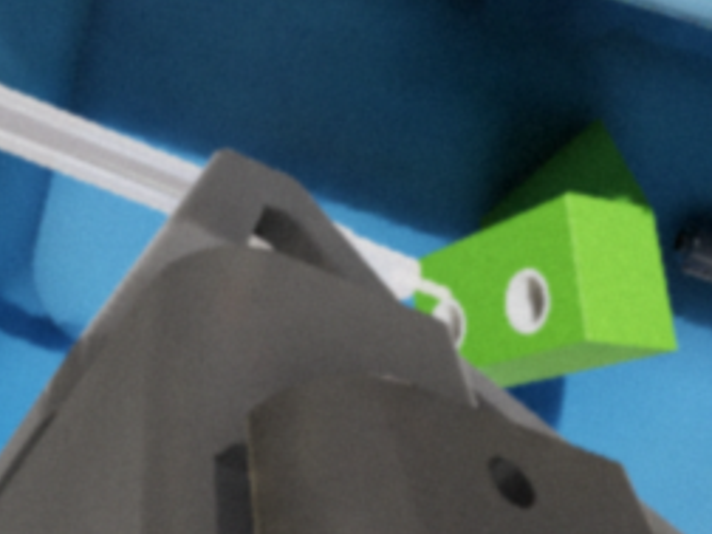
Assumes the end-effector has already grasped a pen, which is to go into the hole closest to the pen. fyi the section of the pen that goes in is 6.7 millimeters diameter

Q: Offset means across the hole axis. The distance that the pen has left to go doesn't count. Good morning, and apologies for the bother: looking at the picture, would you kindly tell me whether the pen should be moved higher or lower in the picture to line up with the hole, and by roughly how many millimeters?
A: Higher, by 1 mm
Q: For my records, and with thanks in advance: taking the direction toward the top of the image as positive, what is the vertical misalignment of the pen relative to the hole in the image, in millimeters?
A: -1 mm
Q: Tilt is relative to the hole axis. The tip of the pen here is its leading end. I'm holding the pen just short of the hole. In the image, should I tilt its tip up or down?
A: Up
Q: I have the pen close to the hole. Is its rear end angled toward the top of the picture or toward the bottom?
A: Top
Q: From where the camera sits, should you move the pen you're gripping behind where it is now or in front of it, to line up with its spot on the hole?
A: Behind
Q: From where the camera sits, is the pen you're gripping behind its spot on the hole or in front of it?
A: In front
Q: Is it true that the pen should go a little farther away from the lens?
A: Yes
